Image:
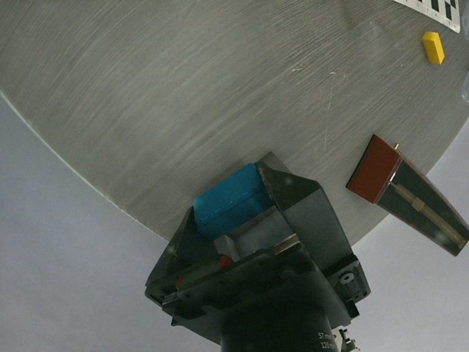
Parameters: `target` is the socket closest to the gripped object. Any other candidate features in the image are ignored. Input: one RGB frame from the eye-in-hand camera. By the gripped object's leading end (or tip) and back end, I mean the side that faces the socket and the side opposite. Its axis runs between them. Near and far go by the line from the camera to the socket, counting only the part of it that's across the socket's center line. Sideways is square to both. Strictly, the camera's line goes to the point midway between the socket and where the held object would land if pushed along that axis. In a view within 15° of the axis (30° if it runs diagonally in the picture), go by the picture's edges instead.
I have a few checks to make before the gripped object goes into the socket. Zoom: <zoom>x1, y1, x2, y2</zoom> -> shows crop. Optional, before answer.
<zoom>160, 130, 340, 310</zoom>
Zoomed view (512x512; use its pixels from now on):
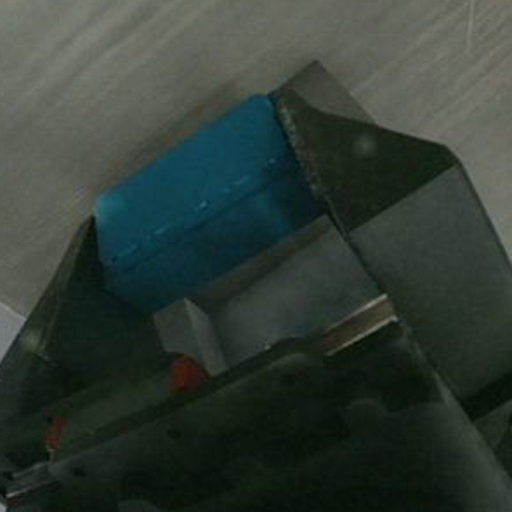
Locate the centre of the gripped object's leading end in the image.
x=228, y=222
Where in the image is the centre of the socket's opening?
x=286, y=276
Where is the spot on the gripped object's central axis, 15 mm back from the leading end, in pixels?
x=200, y=195
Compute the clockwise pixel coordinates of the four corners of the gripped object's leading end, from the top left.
x=135, y=237, x=304, y=129, x=343, y=203, x=148, y=317
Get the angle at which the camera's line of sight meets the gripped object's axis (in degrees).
46
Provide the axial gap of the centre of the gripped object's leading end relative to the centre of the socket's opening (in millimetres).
19.0
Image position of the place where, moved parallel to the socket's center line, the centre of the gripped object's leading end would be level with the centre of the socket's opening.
x=262, y=254
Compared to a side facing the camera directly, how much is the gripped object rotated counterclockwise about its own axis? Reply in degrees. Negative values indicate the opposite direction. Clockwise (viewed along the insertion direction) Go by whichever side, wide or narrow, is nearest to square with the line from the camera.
-21
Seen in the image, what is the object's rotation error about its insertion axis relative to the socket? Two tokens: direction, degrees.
clockwise 6
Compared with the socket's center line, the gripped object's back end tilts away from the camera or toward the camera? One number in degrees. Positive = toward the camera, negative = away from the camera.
4
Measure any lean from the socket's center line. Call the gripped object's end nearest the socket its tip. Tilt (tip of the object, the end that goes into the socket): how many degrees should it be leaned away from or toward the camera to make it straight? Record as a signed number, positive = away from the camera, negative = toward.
-4°
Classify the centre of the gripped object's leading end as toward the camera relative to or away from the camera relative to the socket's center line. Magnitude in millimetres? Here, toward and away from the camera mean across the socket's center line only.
13.2 mm away
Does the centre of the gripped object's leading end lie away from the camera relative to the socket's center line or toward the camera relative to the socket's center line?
away
